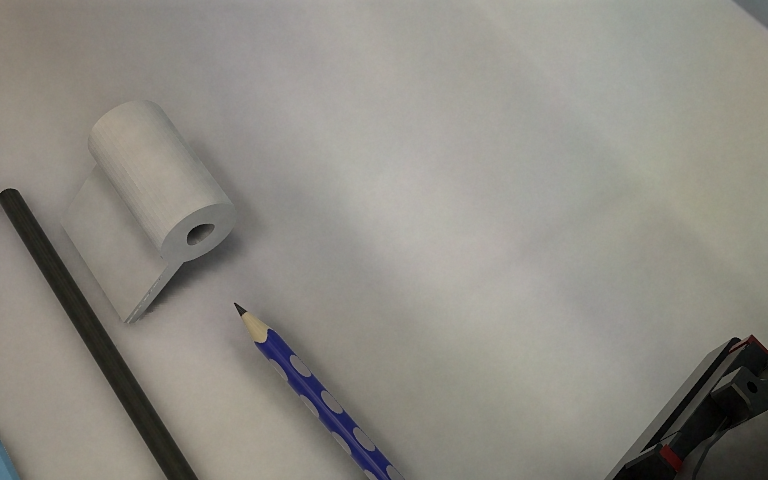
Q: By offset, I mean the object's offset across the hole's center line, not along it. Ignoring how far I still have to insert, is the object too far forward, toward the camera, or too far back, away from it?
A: It's too far back.
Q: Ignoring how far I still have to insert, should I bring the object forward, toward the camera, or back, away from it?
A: I should bring it forward.
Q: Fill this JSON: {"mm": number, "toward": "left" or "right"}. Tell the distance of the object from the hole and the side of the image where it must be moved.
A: {"mm": 3, "toward": "right"}
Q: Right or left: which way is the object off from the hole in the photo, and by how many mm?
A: Left, 3 mm
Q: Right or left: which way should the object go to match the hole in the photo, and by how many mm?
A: Right, 3 mm
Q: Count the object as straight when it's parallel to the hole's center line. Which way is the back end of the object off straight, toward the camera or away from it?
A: Away from the camera, by 6°.
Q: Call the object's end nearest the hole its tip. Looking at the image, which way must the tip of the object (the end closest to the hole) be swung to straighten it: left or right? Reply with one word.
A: right
